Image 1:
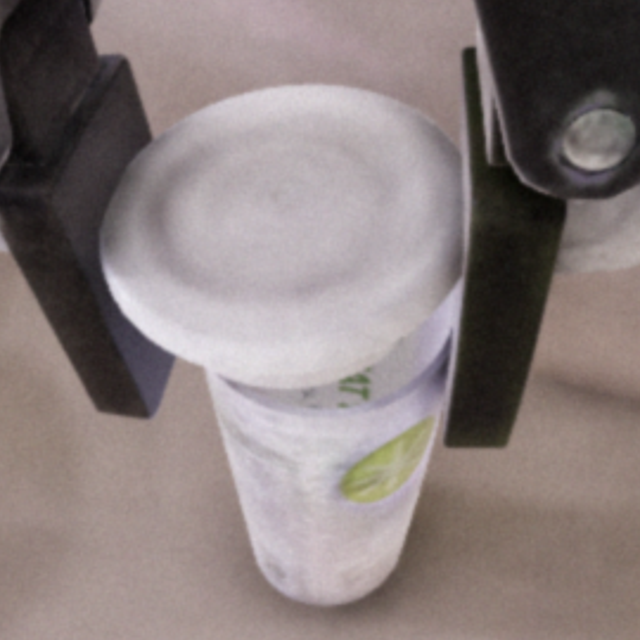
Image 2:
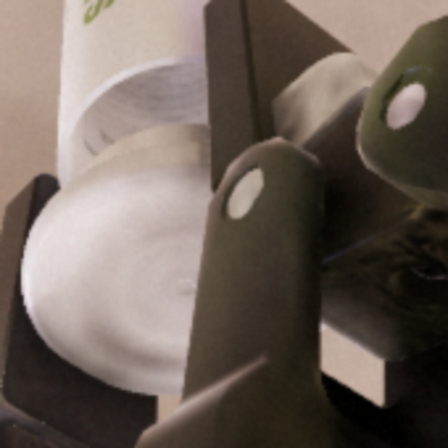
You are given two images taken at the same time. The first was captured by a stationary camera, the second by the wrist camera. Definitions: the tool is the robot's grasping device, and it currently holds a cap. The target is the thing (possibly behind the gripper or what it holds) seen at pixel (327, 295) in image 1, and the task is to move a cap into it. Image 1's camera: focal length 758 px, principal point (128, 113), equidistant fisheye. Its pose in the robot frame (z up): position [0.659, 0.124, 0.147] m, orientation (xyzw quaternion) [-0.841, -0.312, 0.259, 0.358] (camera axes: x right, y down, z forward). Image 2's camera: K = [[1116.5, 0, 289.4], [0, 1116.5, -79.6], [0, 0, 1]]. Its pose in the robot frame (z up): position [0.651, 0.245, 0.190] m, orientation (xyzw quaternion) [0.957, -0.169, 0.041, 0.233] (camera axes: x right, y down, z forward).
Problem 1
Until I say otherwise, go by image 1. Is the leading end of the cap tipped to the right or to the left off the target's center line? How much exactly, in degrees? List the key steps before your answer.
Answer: Leading end at (296, 272)
10 mm back along its center line: (284, 201)
If it were straight, that would be at (290, 204)
The difference has a component of 5.7 px to the left
At about 10.96 px/mm, that's 5.7 / 10.96 = 0.5 mm
Its rear end leans asin(0.5 / 10) = 3° that way, so its leading end points to the right
=> Right, 3 deg
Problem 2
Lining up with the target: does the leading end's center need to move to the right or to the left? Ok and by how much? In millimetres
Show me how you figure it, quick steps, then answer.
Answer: Leading end at (296, 272), target at (327, 295)
Gap along the axis ≈ 6.4 mm
Pushed straight in, it lands at (299, 309)
Its miss has a component of 29.2 px to the left
Scale that way ≈ 9.32 px/mm
Offset = 29.2 / 9.32 = 3.1 mm
=> Right, 3.1 mm
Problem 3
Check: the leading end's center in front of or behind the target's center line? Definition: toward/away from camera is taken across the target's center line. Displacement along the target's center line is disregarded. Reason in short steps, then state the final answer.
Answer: Image 1: leading end at (296, 272), target at (327, 295)
Image 2: leading end at (184, 218), target at (182, 160)
Let g be the gap along the axis, d the offset away from image 1's camera, and s the offset to the right in image 1
s ≈ -3.1 mm
In image 1 it looks 2.4 mm out along the axis: 0.59 g + 0.8 d + 0.03 s = 2.4
In image 2 it looks 6.7 mm out along the axis: 0.61 g - 0.45 d - 0.65 s = 6.7
Solving: g = 6.5 mm, d = -1.7 mm
=> In front
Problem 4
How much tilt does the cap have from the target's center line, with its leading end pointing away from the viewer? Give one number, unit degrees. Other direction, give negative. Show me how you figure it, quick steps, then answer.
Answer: If it were straight, the cap would be seen about 38° from end-on
It's seen about 41° from end-on
Its rear end leans 41 - 38 = 3° away from the viewer, so its leading end points toward the viewer
=> -3
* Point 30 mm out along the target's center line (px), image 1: (315, 69)
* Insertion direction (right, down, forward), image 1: [0.21, 0.76, 0.61]
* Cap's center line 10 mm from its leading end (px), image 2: (185, 281)
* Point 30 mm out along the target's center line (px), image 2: (204, 352)
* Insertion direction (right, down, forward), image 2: [-0.16, -0.43, 0.89]
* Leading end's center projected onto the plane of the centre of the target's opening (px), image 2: (181, 183)
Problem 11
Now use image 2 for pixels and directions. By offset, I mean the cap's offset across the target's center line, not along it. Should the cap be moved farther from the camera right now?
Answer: No
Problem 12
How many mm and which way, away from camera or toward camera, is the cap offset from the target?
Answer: 3.5 mm away from the camera.
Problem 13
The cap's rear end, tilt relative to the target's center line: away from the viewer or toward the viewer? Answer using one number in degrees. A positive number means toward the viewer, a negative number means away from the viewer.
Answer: -1
